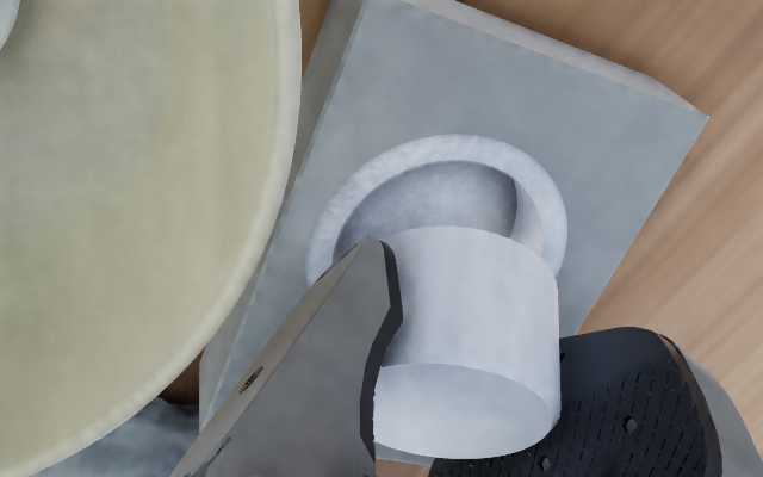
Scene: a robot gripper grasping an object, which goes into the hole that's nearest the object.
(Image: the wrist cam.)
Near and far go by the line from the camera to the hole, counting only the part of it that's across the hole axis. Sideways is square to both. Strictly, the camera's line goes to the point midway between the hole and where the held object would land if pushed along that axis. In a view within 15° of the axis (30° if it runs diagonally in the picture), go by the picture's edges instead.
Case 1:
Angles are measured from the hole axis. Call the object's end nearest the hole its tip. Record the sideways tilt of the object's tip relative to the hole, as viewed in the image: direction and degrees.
Right, 24°
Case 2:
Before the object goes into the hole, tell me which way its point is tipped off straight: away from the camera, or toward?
Toward
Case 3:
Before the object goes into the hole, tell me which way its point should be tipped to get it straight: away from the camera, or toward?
Away
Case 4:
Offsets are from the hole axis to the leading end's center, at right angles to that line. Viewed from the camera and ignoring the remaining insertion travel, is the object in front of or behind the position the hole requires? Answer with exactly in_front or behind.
behind
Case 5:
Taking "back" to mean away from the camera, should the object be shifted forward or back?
forward
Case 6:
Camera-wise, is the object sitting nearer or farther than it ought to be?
farther
